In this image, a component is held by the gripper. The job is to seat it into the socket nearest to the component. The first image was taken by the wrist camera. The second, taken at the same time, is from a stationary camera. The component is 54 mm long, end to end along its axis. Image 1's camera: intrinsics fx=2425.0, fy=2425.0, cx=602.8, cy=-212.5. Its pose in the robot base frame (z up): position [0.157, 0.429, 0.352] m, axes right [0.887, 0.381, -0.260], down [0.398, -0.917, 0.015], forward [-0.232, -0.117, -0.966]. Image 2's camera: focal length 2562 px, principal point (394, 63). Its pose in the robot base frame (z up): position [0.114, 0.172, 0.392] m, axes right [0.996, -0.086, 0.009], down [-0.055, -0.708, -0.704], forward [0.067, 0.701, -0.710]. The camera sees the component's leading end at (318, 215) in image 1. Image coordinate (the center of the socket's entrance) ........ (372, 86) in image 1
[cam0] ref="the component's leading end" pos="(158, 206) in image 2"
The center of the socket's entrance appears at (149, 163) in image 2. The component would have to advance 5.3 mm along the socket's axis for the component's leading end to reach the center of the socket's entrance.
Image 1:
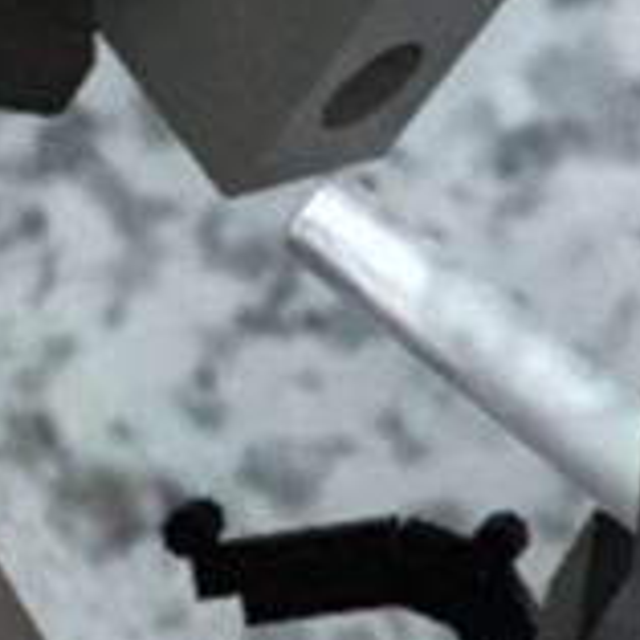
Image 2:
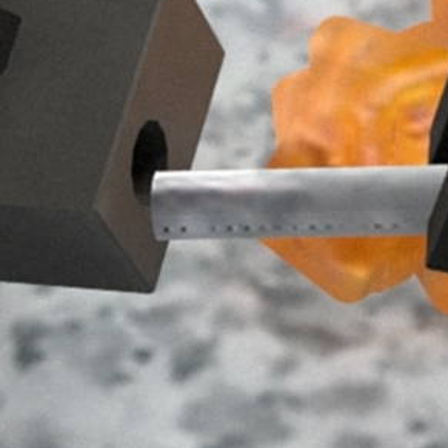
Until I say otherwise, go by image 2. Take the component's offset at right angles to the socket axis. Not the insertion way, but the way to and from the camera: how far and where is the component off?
8.4 mm too close to the camera
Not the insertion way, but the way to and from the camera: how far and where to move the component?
8.4 mm farther from the camera
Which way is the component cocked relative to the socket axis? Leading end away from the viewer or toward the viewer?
Toward
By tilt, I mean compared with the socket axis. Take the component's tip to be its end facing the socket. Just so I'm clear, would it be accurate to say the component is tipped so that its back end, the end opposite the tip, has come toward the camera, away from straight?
No
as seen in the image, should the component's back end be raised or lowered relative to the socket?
it should be lowered.
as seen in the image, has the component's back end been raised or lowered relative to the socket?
it's been raised.
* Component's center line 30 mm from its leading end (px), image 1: (616, 449)
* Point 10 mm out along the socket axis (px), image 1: (447, 179)
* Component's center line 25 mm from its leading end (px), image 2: (376, 201)
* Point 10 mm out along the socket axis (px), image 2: (228, 168)
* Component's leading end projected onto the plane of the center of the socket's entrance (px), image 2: (116, 203)
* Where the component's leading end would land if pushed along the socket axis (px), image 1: (280, 165)
